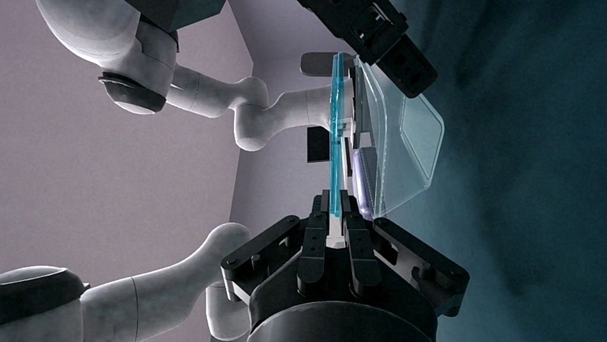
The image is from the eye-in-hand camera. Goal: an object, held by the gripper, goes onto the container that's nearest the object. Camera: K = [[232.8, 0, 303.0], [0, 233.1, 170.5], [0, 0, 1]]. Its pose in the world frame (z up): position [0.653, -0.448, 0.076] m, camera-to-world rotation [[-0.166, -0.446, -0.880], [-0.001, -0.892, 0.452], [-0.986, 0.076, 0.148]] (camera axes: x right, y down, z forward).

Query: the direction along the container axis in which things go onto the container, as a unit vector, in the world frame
[0.00, 0.00, -1.00]
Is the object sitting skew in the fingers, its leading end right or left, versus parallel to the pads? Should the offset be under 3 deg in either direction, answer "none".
right
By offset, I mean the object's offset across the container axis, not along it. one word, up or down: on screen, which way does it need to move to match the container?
down
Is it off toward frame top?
Yes
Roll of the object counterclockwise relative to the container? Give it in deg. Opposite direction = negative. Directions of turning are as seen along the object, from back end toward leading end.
1
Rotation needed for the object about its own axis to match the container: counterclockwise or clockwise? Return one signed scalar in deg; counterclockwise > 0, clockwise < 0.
-1
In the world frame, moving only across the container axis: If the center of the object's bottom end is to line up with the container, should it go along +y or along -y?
-y
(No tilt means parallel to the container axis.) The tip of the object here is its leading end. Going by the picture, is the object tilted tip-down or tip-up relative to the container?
tip-down
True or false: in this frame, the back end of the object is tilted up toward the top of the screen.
True
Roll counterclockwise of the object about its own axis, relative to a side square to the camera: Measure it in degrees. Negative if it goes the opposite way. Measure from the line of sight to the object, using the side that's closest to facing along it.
-29
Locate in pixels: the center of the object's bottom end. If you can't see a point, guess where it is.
(341, 131)
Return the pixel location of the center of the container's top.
(364, 131)
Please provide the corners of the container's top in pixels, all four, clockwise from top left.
(355, 50), (381, 109), (374, 228), (356, 141)
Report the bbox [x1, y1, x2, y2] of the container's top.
[355, 50, 381, 228]
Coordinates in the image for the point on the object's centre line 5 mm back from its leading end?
(335, 131)
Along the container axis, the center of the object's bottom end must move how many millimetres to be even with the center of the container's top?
21 mm
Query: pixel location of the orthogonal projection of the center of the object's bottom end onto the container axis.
(341, 133)
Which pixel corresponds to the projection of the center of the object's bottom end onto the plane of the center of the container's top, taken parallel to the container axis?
(363, 129)
